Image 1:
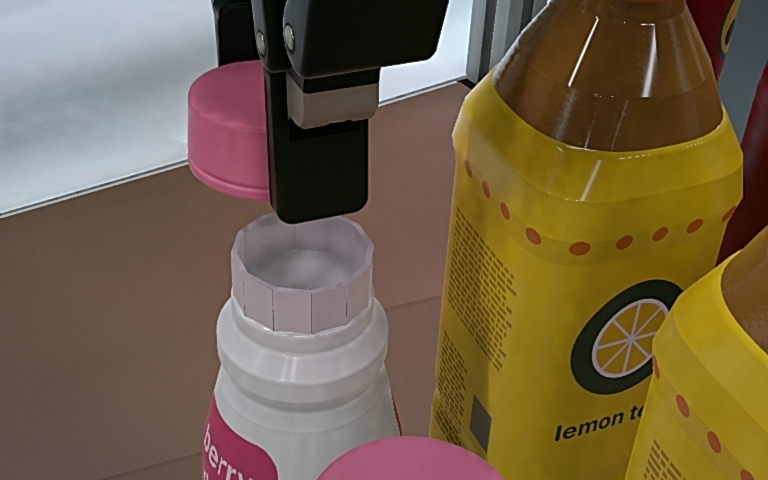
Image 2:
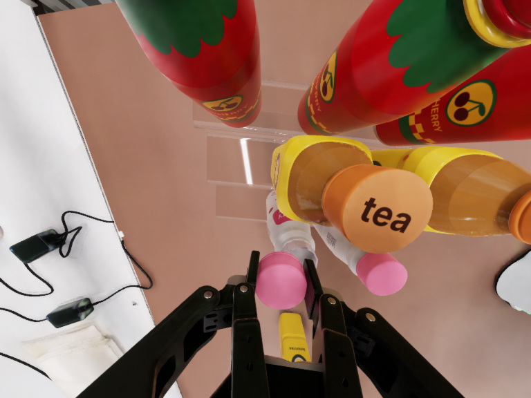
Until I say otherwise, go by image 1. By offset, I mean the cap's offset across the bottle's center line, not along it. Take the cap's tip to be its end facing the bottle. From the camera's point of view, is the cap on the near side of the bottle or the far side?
The far side.

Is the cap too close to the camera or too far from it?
Too far

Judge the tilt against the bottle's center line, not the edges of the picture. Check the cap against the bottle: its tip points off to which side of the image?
Left

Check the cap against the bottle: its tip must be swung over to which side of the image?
Right

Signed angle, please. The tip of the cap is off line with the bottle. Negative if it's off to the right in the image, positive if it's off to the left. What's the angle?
2°

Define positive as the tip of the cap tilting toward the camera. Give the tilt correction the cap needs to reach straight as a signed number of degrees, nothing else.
-4

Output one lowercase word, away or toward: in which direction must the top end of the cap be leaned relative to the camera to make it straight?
toward

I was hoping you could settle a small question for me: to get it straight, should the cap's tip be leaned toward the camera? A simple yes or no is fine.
No

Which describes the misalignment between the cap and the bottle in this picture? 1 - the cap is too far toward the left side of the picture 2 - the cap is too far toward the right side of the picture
1

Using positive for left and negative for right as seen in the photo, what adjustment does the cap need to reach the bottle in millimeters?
-8 mm

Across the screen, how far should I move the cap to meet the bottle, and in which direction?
8 mm to the right
